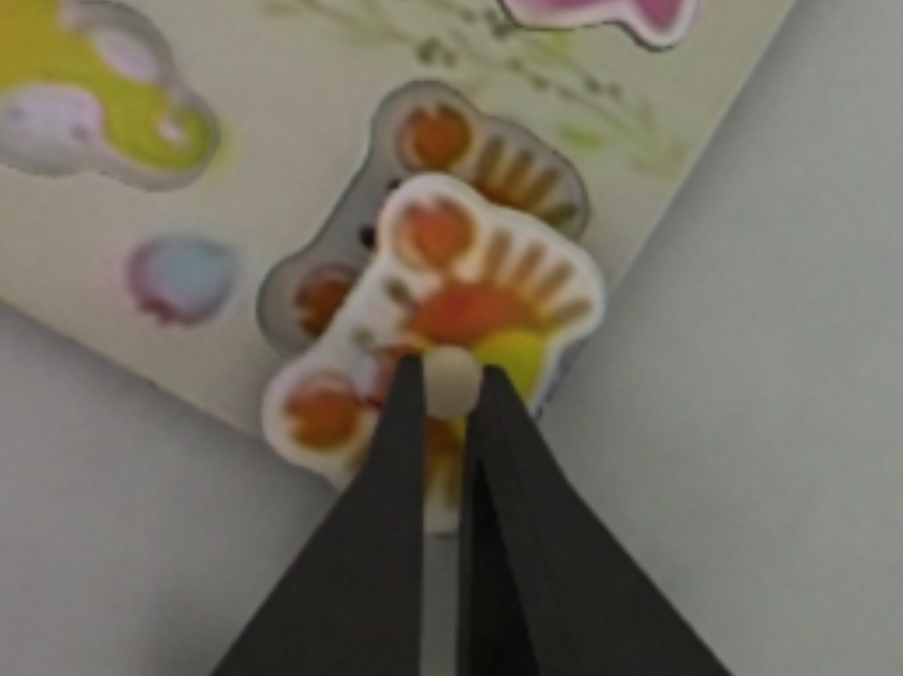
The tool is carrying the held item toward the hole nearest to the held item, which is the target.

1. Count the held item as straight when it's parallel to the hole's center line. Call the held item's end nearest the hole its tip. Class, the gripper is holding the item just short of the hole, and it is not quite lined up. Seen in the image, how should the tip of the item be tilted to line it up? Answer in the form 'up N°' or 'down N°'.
down 5°
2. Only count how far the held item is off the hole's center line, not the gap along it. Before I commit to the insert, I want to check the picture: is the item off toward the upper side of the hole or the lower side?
It's off toward the lower side in the picture.
